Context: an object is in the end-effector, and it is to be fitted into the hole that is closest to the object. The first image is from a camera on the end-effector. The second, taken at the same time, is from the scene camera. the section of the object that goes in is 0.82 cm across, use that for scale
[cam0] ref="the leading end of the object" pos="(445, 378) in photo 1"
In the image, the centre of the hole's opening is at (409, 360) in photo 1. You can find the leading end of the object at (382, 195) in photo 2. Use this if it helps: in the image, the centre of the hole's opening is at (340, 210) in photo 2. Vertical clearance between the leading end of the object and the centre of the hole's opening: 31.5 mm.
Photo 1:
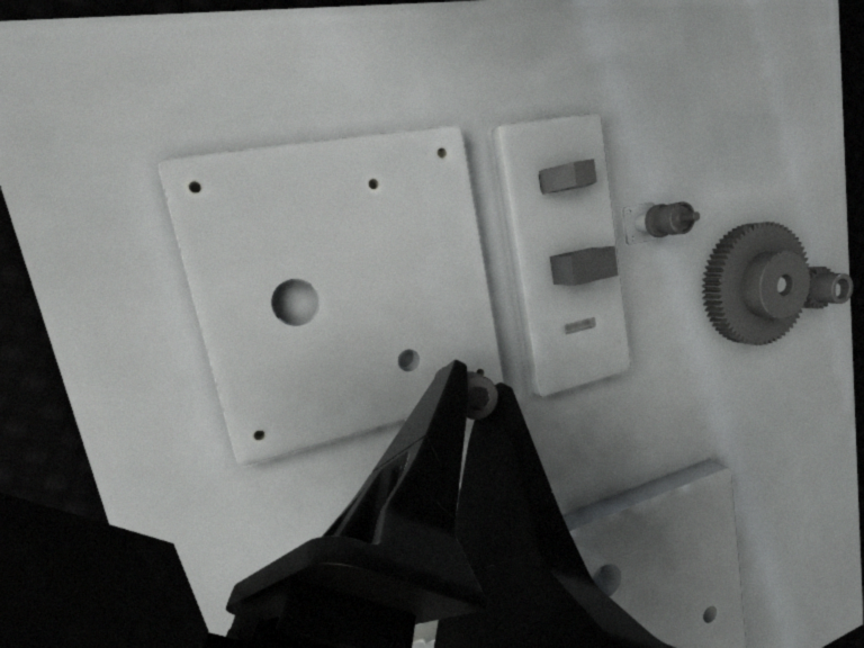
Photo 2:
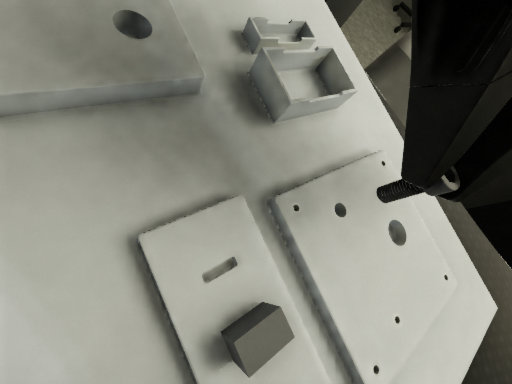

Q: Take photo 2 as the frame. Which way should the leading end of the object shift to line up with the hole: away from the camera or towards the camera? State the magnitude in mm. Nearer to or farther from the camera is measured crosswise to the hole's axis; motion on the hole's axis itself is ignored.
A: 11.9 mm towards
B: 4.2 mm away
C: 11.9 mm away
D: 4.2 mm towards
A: B
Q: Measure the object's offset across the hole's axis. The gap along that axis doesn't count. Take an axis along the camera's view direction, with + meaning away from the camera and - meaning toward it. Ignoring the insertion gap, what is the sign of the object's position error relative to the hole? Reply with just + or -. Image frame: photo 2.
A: -
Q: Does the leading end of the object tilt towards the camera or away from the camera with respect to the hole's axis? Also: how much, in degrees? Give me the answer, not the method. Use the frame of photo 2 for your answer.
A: 0°
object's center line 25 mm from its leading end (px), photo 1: (474, 396)
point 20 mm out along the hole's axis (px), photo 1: (423, 370)
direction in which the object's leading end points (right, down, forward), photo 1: [-0.32, -0.11, 0.94]
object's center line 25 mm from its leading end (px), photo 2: (440, 176)
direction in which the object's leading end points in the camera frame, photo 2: [-0.41, 0.30, 0.86]
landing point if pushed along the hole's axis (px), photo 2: (335, 210)
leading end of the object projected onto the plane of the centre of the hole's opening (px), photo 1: (419, 361)
